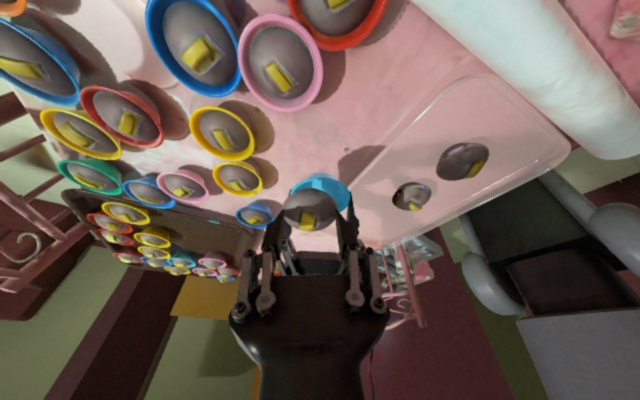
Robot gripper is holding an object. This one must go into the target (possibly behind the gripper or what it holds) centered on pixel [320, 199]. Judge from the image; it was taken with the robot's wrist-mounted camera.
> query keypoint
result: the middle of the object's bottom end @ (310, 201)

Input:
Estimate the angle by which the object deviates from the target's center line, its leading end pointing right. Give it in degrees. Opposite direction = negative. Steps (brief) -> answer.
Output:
Leading end at (310, 201)
30 mm back along its center line: (310, 219)
If it were straight, that would be at (308, 223)
The difference has a component of 1.5 px right
At about 0.92 px/mm, that's 1.5 / 0.92 = 1.6 mm
Its rear end leans asin(1.6 / 30) = 3° that way, so its leading end points left
So: -3

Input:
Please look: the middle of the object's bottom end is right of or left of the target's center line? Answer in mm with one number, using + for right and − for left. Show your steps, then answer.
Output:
Leading end at (310, 201), target at (320, 199)
Gap along the axis ≈ 9.3 mm
Pushed straight in, it lands at (310, 195)
Its miss has a component of 9.6 px left
Scale that way ≈ 0.8 px/mm
Offset = 9.6 / 0.8 = 12.0 mm
So: -12.0

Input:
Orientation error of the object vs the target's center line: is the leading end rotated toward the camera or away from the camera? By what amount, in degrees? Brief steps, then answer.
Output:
If it were straight, the object would be seen about 52° from end-on
It's seen about 39° from end-on
Its rear end leans 52 - 39 = 13° toward the camera, so its leading end points away from the camera
So: Away, 13°

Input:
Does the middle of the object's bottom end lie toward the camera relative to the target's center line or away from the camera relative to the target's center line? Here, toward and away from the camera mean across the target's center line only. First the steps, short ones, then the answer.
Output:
Leading end at (310, 201), target at (320, 199)
Gap along the axis ≈ 9.3 mm
Pushed straight in, it lands at (310, 195)
Its miss has a component of 3.8 px toward the camera
Scale that way ≈ 0.51 px/mm
Offset = 3.8 / 0.51 = 7.5 mm
So: Toward

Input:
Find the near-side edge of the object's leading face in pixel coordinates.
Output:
(310, 187)

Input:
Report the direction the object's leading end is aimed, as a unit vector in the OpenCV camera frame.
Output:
[-0.04, -0.63, 0.78]

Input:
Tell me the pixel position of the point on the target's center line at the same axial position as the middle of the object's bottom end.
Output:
(320, 205)
